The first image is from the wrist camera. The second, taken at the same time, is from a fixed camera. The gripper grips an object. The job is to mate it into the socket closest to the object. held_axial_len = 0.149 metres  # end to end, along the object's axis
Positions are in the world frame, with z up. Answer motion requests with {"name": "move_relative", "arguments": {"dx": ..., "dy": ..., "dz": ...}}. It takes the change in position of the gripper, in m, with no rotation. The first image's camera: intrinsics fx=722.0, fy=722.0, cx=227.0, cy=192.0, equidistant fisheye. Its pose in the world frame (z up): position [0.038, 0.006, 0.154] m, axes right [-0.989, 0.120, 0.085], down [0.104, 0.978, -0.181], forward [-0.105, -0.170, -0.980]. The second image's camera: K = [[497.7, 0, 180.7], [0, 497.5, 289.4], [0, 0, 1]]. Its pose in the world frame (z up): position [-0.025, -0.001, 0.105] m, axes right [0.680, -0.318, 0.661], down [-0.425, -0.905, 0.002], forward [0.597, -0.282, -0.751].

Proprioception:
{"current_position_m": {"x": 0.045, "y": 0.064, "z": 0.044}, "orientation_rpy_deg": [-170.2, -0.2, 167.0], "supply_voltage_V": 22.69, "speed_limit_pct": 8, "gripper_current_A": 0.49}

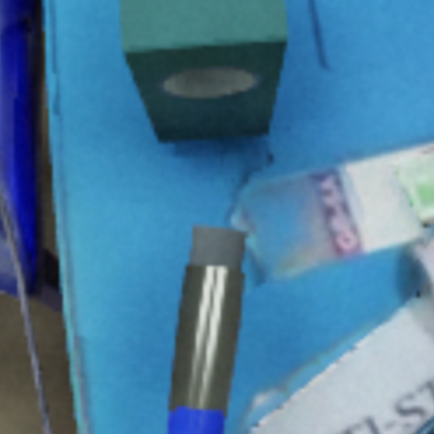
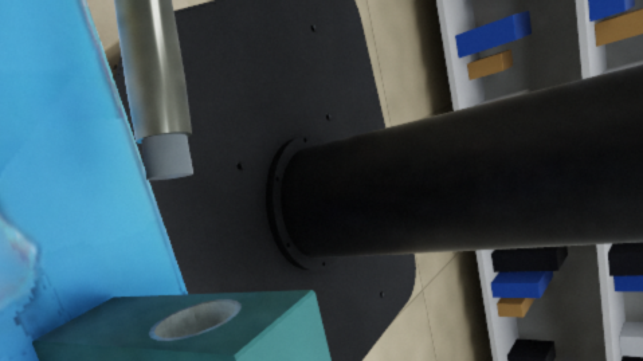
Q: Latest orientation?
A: [-170.2, -0.2, 167.0]
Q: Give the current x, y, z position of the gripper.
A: {"x": 0.045, "y": 0.064, "z": 0.044}
